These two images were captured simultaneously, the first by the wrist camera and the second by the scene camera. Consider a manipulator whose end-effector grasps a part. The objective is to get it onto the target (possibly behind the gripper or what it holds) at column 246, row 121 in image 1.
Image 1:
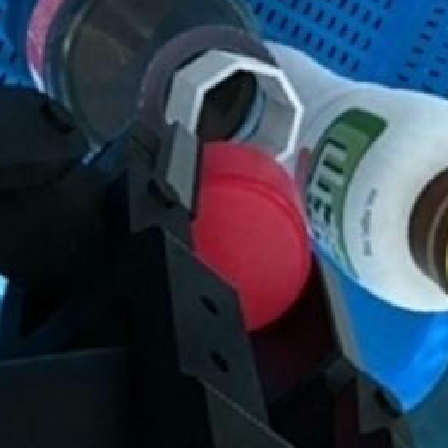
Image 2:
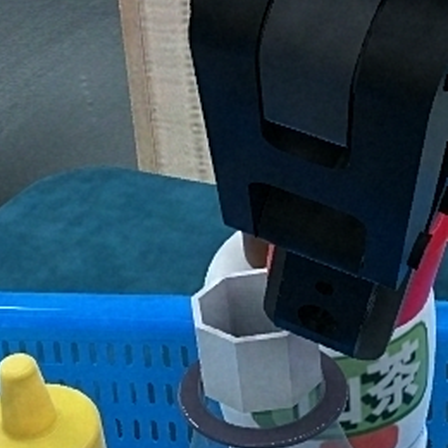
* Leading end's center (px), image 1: [224, 215]
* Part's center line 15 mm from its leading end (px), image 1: [225, 247]
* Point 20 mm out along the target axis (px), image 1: [282, 143]
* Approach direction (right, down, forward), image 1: [-0.34, -0.15, 0.93]
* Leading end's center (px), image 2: [347, 272]
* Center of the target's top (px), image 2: [252, 303]
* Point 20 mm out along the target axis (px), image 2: [242, 217]
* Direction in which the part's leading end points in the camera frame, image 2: [0.06, 0.67, 0.74]
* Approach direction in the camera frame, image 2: [0.20, 0.83, 0.52]
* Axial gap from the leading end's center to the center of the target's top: 5.8 mm
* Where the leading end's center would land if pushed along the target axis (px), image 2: [349, 297]
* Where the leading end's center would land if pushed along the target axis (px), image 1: [215, 206]
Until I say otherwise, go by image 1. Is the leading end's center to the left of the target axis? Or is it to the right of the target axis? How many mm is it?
6.6 mm left
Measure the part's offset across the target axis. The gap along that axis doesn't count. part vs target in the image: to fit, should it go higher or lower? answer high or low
high
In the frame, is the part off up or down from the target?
down
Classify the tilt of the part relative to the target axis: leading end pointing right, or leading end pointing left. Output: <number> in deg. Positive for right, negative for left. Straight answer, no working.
17
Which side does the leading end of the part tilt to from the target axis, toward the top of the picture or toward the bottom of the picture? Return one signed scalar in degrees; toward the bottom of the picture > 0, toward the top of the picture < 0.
-4
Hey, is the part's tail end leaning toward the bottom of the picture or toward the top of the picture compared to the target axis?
Down
